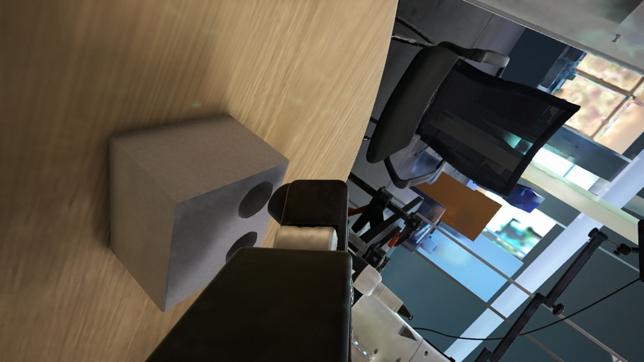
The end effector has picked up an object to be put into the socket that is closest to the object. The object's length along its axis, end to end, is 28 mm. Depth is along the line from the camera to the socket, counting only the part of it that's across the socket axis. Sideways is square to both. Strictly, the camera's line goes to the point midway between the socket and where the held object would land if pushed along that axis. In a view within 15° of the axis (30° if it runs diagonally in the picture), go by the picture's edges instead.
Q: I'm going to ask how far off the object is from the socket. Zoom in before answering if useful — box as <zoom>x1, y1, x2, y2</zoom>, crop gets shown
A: <zoom>210, 120, 320, 230</zoom>
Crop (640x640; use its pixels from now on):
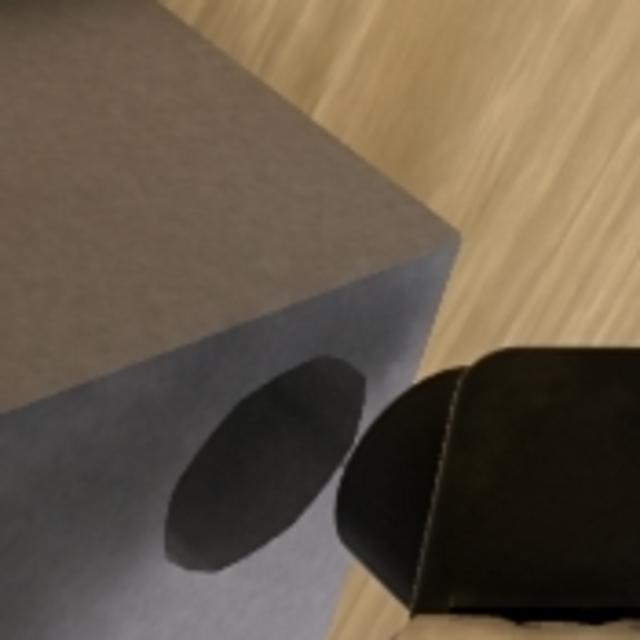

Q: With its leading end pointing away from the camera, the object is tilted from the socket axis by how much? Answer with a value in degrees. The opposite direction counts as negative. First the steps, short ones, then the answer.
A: If it were straight, the object would be seen about 66° from end-on
It's seen about 56° from end-on
Its back end leans 66 - 56 = 10° towards the camera, so its leading end points away from the camera
So: 10
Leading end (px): (423, 463)
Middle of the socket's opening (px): (268, 466)
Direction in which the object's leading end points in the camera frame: [-0.70, -0.49, 0.52]
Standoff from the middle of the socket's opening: 9.5 mm
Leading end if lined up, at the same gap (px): (359, 545)
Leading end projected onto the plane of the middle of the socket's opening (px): (330, 386)
